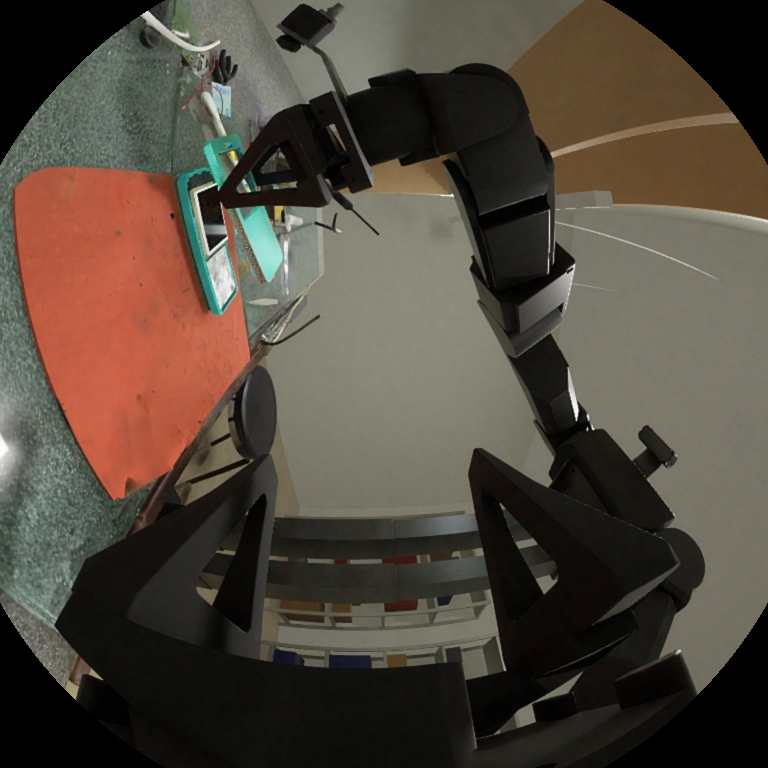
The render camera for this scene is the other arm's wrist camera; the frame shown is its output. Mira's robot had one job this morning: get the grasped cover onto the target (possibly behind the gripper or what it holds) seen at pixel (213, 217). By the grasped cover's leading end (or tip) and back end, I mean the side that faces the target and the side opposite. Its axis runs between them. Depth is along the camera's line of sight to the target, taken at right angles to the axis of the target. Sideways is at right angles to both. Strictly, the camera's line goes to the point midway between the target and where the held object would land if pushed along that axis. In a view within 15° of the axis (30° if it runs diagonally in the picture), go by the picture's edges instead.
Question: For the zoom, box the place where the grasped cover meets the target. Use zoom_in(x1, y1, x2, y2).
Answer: zoom_in(140, 130, 340, 330)
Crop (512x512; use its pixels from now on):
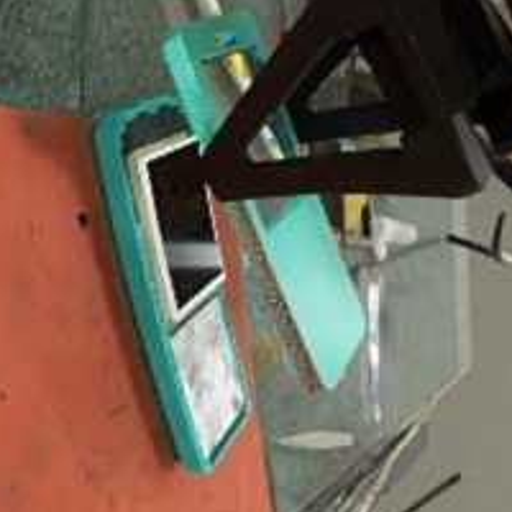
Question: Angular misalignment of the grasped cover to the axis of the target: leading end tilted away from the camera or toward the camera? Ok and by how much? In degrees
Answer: 4° away
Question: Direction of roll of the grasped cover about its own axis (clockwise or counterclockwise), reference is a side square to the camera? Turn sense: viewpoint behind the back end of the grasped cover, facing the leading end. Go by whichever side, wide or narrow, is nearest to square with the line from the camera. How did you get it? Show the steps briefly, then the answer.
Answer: Across its leading end, its midline runs from (195, 41) to (326, 363)
Square to the camera, that would run from (211, 39) to (316, 376)
So it's rolled about 10° counterclockwise
=> Counterclockwise
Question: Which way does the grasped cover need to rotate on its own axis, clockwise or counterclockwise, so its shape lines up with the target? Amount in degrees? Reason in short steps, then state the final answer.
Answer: Across its leading end, its midline runs from (195, 41) to (326, 363)
Matched to the target, that would run from (202, 40) to (322, 369)
So it's rolled about 4° counterclockwise
=> 4° clockwise
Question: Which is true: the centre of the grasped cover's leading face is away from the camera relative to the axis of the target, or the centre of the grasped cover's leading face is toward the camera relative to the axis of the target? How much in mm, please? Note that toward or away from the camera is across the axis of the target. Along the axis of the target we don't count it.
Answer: 0.9 mm toward
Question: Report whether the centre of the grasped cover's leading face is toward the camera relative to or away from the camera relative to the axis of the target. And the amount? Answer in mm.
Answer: 0.9 mm toward
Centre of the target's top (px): (187, 223)
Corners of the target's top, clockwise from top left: (141, 158), (199, 134), (226, 278), (178, 321)
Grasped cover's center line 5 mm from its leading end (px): (274, 204)
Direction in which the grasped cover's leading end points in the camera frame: [-0.98, 0.12, 0.12]
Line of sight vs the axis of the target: 62°
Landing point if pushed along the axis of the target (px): (186, 223)
